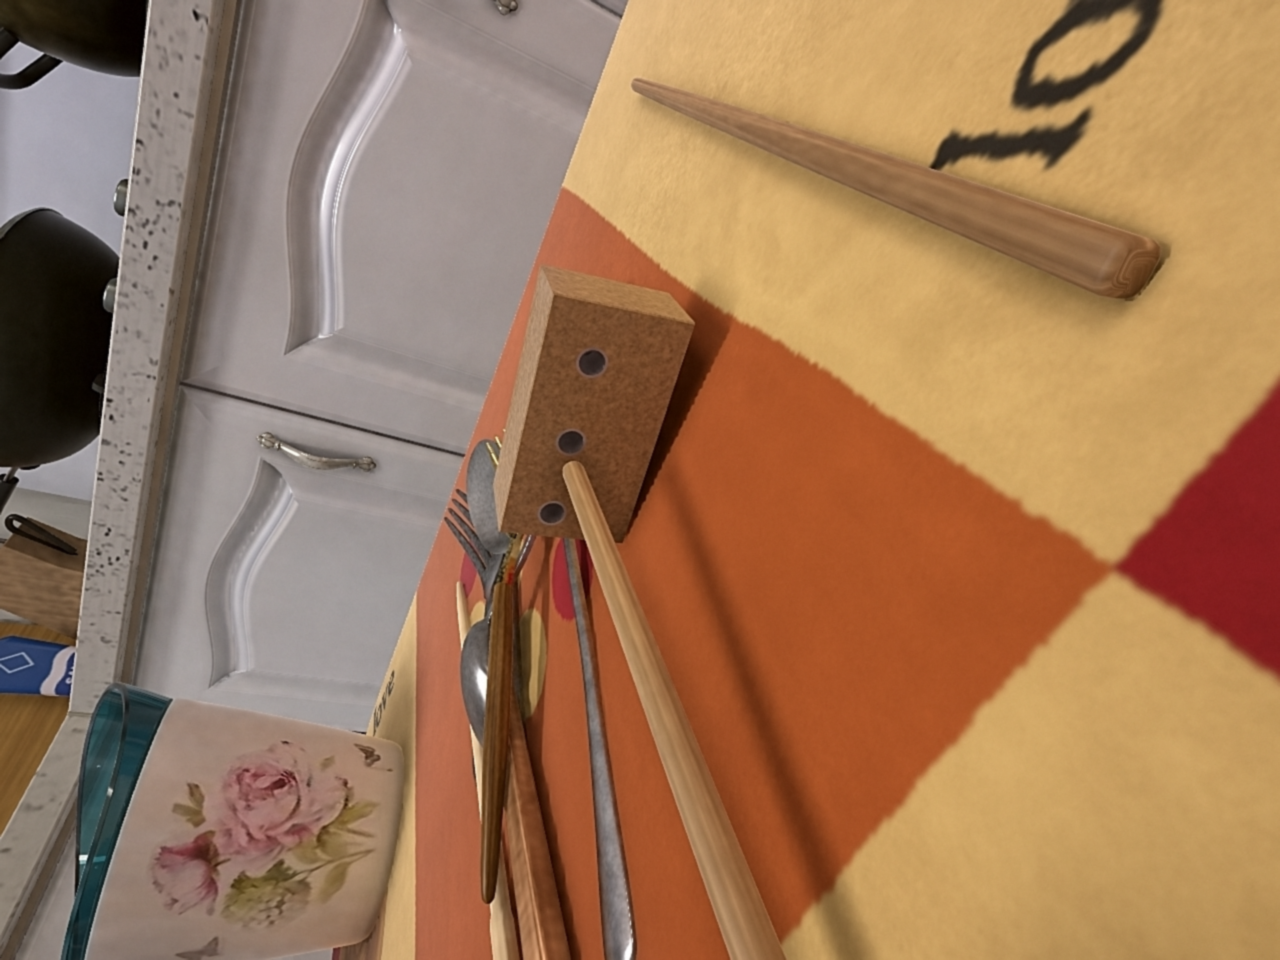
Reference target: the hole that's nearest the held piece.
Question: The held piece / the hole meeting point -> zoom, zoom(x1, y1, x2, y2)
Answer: zoom(520, 400, 650, 530)
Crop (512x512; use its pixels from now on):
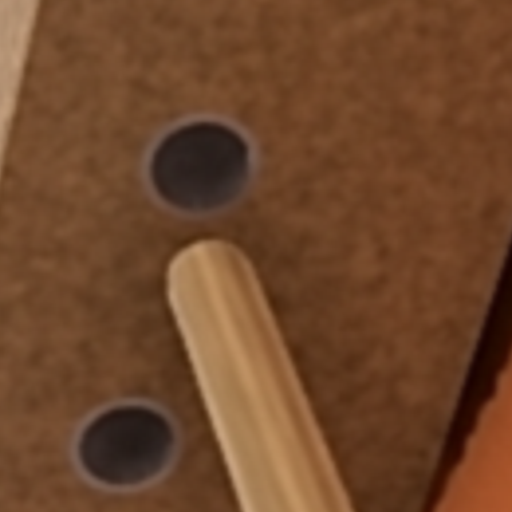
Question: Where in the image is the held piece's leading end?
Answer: (205, 267)
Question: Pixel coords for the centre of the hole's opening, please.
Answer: (201, 167)
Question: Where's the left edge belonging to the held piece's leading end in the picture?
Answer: (163, 281)
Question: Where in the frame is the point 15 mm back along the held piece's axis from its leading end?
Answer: (266, 427)
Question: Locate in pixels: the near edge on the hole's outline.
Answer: (188, 124)
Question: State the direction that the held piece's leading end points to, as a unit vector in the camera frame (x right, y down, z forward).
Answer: [-0.30, -0.61, 0.74]
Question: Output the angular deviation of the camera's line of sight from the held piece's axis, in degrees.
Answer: 40
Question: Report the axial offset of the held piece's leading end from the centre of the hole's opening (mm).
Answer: 6
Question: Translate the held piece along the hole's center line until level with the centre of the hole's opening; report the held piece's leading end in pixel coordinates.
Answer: (191, 221)
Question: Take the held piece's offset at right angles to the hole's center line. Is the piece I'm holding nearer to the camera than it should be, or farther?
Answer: It's farther than it should be.
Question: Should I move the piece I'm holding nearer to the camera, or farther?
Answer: I should move it nearer.
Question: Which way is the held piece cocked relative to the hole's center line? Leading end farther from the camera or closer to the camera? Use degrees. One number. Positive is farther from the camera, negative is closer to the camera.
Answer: -7
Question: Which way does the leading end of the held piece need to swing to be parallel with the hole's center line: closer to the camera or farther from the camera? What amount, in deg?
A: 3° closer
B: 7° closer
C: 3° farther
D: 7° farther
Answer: D
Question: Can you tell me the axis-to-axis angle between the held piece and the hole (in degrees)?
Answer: 8
